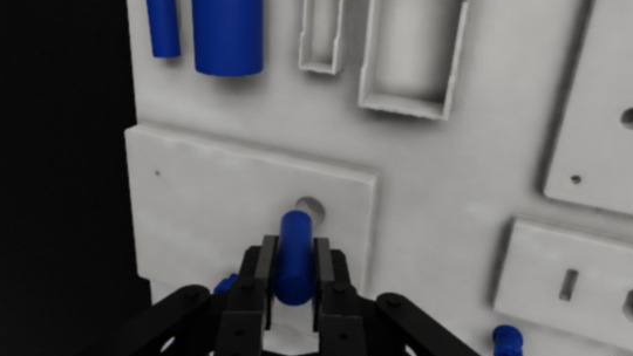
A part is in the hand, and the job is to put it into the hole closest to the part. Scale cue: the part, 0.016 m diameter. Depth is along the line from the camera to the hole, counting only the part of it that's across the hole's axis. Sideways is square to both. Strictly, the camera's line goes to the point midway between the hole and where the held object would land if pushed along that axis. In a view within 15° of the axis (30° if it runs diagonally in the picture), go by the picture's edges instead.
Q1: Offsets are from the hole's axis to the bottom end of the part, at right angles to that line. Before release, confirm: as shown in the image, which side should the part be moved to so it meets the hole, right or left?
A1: Right
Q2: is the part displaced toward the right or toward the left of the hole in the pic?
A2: toward the left
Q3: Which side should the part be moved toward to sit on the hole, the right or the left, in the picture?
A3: right
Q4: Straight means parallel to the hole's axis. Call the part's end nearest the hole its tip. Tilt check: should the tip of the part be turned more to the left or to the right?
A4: right
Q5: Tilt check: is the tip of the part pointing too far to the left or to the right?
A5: left
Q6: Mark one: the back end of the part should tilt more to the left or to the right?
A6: left
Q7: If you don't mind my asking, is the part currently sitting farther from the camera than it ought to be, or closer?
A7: farther
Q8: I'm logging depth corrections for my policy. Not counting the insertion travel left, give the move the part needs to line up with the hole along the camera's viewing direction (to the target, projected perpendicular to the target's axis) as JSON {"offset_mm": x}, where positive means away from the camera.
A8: {"offset_mm": -5.2}
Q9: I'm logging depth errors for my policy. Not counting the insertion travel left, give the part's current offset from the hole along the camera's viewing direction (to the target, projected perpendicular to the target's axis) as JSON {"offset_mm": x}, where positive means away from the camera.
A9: {"offset_mm": 5.2}
